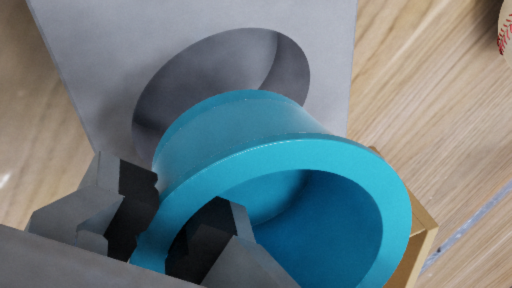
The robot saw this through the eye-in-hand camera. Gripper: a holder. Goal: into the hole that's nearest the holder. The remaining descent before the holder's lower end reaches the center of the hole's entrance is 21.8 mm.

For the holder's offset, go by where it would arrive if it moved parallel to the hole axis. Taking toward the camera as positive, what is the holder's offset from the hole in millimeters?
-0.9 mm

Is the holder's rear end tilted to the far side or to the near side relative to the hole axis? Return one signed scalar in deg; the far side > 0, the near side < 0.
-15

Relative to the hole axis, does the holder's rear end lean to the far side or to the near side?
near side

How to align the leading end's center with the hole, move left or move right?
right

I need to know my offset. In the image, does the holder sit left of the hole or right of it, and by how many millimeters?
Left of it, 5.7 mm

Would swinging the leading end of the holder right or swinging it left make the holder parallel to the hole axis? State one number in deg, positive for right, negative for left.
-5

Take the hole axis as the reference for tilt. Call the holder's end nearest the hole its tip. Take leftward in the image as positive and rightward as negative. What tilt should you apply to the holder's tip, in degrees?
5°
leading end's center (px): (238, 165)
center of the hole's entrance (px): (225, 109)
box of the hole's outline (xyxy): [131, 27, 310, 177]
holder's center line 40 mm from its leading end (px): (274, 254)
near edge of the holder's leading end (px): (201, 100)
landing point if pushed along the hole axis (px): (212, 120)
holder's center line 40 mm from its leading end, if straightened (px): (298, 267)
